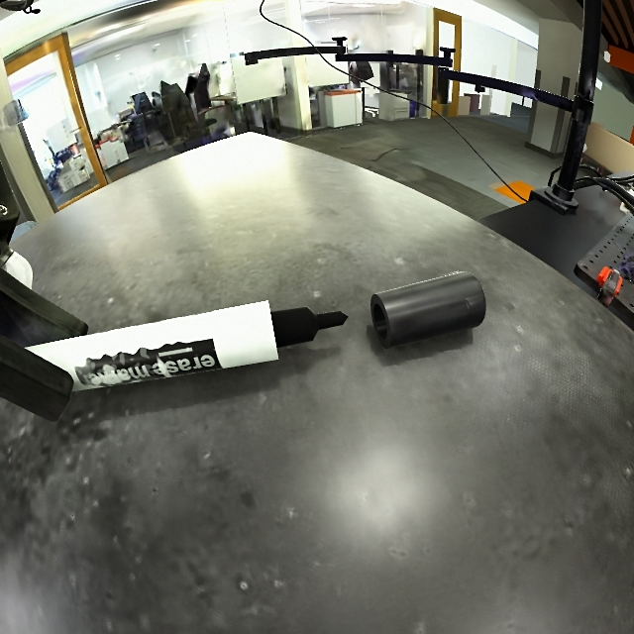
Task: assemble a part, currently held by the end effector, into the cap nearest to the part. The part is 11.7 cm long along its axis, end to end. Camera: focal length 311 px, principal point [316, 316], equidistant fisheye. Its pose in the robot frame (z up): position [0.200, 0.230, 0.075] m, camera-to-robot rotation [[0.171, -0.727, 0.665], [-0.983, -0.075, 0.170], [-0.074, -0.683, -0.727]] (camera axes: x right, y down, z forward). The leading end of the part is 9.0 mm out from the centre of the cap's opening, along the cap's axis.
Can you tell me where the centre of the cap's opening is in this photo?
[380, 321]

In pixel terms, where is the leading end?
[348, 316]

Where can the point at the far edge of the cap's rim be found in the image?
[375, 322]

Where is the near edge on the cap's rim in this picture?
[385, 320]

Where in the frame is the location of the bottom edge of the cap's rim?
[384, 339]

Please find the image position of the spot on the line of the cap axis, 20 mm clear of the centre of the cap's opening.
[312, 337]

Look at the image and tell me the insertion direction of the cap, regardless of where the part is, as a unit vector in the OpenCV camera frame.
[0.97, -0.22, 0.10]

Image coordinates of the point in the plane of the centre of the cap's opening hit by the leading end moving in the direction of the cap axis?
[378, 309]

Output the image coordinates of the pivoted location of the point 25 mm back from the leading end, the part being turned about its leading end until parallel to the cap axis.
[259, 336]

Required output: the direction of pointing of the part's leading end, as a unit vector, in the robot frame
[0.39, -0.92, -0.06]

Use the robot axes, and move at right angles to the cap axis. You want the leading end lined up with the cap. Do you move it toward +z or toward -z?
-z

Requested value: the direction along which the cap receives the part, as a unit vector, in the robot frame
[0.39, -0.92, 0.01]

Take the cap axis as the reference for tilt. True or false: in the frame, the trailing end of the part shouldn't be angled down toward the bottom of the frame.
False

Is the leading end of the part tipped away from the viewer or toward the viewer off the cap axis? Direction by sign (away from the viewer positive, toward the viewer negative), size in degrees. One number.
3

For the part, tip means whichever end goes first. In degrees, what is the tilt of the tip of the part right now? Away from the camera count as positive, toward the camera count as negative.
+3°

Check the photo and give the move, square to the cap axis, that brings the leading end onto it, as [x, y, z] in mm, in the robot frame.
[-1.8, -0.8, -3.0]
